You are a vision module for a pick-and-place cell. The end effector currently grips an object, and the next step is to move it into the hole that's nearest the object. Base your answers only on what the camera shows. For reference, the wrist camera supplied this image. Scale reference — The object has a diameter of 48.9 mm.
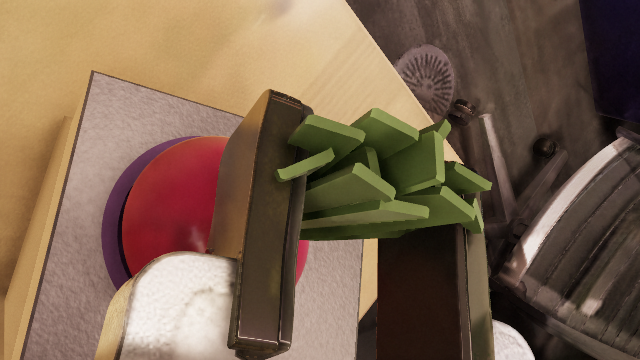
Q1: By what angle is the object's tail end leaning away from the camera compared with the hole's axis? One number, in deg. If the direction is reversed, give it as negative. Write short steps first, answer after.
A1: If it were straight, the object would be seen about 22° from end-on
It's seen about 21° from end-on
Its tail end leans 22 - 21 = 1° toward the camera, so its leading end points away from the camera
Answer: -1
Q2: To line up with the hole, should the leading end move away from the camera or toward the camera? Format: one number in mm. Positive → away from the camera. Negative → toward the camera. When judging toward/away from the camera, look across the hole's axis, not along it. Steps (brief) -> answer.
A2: Leading end at (222, 230), hole at (209, 233)
Gap along the axis ≈ 17.9 mm
Pushed straight in, it lands at (200, 239)
Its miss has a component of 11.1 px toward the camera
Scale that way ≈ 3.43 px/mm
Offset = 11.1 / 3.43 = 3.2 mm
Answer: 3.2
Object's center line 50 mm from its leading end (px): (324, 193)
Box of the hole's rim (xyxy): [117, 148, 287, 323]
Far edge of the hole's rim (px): (281, 204)
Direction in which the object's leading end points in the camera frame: [-0.50, 0.21, 0.84]
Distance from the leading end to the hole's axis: 3.3 mm
